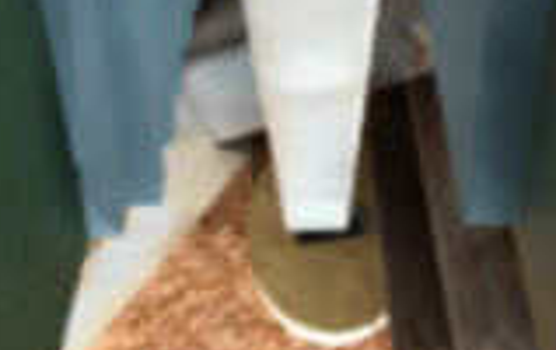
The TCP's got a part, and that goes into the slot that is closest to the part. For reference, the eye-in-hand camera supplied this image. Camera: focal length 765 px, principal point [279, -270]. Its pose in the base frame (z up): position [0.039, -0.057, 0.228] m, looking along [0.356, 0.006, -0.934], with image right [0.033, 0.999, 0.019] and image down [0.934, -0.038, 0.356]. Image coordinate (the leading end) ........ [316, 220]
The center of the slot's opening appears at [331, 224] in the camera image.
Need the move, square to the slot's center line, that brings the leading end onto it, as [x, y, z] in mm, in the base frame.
[-0.1, 5.3, -0.2]

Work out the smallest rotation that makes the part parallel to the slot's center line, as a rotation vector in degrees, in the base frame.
[-1, -1, -1]

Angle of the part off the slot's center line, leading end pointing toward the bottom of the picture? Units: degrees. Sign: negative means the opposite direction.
-1

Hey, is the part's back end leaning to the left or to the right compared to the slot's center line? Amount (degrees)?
Left, 1 degree

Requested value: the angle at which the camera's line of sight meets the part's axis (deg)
9 degrees

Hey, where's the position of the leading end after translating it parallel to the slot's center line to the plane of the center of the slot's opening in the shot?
[315, 226]

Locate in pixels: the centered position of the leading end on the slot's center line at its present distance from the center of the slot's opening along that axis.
[332, 218]
